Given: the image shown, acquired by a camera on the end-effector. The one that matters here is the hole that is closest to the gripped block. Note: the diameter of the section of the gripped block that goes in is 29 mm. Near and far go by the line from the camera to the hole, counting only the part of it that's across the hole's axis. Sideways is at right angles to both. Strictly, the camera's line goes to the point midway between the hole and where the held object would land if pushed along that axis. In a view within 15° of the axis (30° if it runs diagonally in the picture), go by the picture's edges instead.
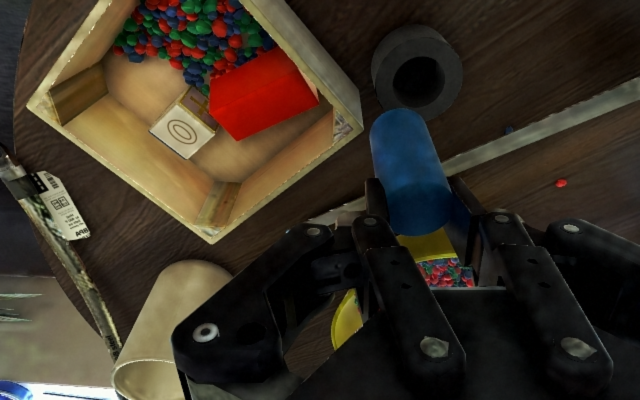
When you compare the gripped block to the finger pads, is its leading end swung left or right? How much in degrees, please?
Left, 1 degree
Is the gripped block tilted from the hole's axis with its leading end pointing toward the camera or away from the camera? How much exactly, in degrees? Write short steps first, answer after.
Leading end at (397, 133)
50 mm back along its center line: (413, 195)
If it were straight, that would be at (413, 188)
The difference has a component of 6.8 px away from the camera
At about 1.98 px/mm, that's 6.8 / 1.98 = 3.4 mm
Its rear end leans asin(3.4 / 50) = 4° that way, so its leading end points toward the camera
=> Toward, 4 degrees
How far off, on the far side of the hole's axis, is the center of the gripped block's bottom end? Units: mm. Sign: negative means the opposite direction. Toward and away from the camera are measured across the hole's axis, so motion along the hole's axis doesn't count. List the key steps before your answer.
Leading end at (397, 133), hole at (418, 83)
Gap along the axis ≈ 41.6 mm
Pushed straight in, it lands at (388, 102)
Its miss has a component of 5.9 px away from the camera
Scale that way ≈ 1.59 px/mm
Offset = 5.9 / 1.59 = 3.7 mm
=> +3.7
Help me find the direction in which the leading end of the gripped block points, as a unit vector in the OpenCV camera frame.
[0.02, -0.64, 0.77]
